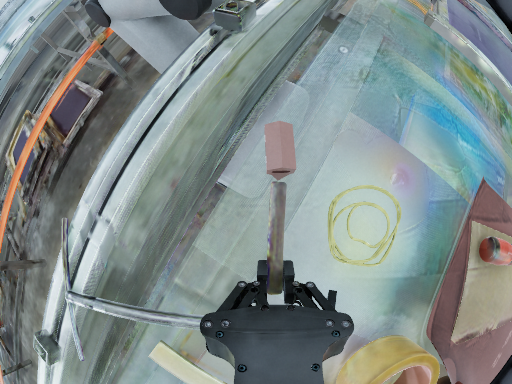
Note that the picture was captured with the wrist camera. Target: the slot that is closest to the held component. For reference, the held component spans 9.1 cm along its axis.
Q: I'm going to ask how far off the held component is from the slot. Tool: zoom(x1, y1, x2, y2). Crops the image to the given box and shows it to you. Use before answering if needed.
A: zoom(230, 130, 330, 230)
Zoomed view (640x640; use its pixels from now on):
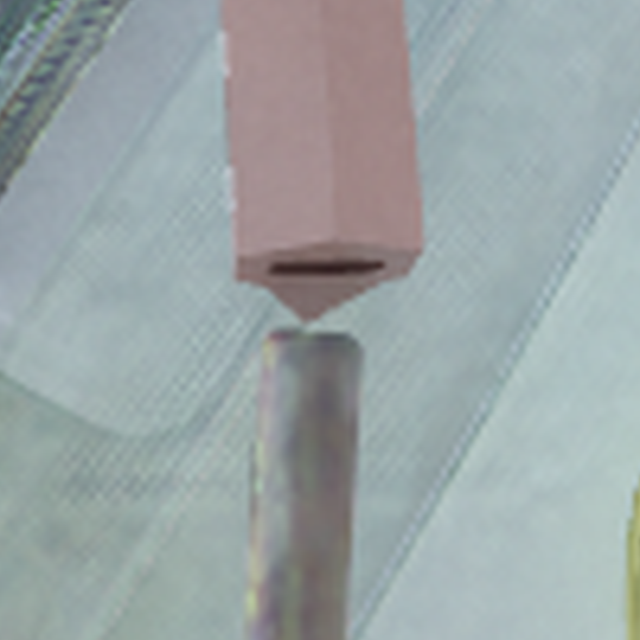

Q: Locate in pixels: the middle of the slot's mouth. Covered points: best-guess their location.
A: (326, 267)

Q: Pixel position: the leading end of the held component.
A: (311, 332)

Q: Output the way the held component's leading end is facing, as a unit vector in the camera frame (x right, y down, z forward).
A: [0.04, -0.99, 0.13]

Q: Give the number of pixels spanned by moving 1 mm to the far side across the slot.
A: 2.0

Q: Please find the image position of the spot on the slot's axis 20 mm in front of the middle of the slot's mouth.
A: (334, 427)

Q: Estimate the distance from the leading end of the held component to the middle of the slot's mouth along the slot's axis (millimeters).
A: 7.7

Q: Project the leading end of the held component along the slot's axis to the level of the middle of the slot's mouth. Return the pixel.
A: (308, 272)
